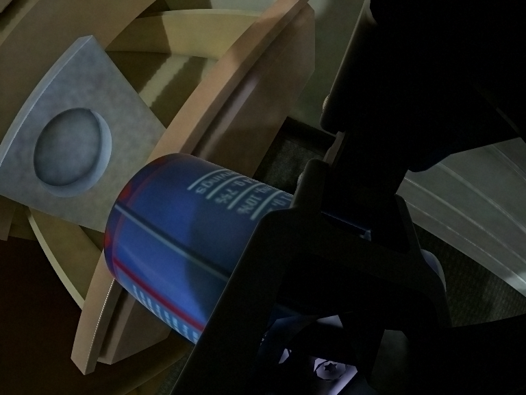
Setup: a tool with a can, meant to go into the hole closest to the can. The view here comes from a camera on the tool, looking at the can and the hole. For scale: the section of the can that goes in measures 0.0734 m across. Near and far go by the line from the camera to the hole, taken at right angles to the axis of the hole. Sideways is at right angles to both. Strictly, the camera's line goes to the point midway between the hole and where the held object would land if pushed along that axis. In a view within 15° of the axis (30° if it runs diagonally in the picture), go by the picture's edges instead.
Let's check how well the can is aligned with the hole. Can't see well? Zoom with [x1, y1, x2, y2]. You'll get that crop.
[0, 100, 280, 380]
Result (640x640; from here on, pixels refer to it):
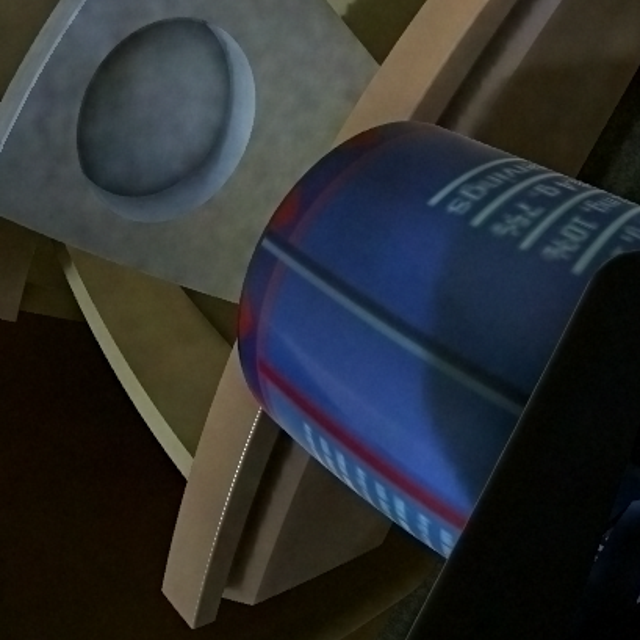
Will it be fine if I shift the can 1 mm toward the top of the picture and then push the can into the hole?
No. That move goes the wrong way. Swing the can's back end 2° toward the bottom of the picture and 3° away from the viewer, pivoting on its leading end. Move the can 1 mm toward the bottom of the picture. Then push it straight in.
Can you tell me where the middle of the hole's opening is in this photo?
(171, 124)
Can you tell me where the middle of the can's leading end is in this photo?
(375, 284)
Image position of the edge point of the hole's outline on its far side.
(230, 175)
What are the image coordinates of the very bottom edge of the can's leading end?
(295, 425)
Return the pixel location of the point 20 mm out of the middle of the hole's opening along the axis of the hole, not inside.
(192, 143)
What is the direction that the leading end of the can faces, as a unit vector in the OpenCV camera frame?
[-0.88, -0.37, 0.29]
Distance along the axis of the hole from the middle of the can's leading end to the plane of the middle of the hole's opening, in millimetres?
113 mm
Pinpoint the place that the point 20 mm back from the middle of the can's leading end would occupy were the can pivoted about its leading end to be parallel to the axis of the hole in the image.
(444, 331)
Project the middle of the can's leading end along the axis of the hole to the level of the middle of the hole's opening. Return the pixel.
(172, 122)
